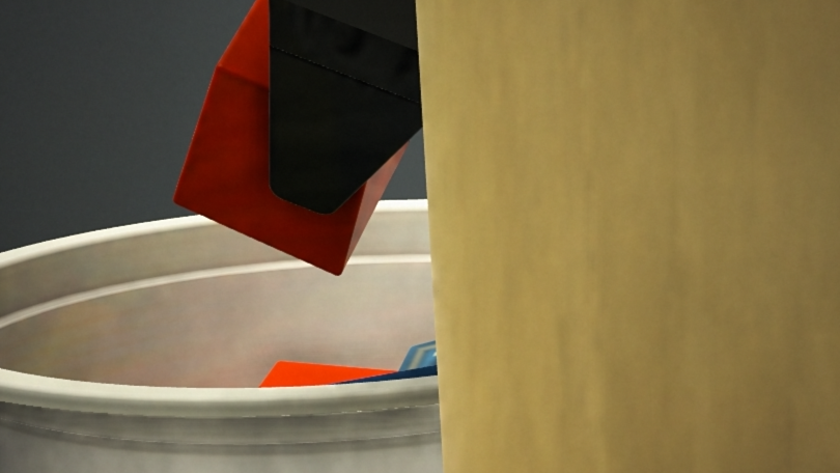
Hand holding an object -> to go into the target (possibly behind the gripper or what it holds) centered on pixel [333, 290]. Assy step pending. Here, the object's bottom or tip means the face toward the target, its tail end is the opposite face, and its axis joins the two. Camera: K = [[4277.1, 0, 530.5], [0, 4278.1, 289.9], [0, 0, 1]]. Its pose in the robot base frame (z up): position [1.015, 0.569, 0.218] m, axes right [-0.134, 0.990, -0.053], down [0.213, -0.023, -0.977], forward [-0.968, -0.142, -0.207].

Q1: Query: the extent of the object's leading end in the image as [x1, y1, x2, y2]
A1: [169, 33, 429, 279]
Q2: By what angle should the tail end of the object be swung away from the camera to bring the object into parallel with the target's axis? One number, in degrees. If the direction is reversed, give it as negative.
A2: 27
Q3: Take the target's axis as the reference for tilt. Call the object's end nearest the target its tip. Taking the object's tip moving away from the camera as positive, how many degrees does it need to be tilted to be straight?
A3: -27°
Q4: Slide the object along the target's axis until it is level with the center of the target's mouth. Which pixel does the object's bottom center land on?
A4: (312, 290)
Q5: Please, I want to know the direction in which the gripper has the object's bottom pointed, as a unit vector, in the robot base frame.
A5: [-0.34, -0.43, -0.83]
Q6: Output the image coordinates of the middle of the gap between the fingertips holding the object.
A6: (355, 112)
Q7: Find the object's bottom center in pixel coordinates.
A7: (303, 152)
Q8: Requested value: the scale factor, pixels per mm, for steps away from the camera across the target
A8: 1.2
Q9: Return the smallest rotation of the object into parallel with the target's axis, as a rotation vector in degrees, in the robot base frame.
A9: [26, -21, 0]
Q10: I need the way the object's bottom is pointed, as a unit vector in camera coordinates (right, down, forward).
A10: [-0.34, 0.75, 0.56]
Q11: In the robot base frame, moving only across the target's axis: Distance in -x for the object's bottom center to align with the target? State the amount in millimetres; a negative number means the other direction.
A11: 0.4
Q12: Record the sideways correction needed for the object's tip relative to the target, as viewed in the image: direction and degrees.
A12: Right, 21°
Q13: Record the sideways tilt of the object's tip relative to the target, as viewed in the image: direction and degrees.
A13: Left, 21°
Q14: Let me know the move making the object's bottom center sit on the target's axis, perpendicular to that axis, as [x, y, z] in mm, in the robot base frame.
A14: [-0.4, 3.4, 0.0]
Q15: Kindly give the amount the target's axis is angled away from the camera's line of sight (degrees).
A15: 78°
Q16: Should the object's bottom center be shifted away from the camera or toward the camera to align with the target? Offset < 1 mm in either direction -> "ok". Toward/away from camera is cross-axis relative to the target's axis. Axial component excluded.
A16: ok
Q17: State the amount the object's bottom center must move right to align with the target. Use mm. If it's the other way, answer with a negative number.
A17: 3.4
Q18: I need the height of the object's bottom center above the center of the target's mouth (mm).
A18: 23.9 mm
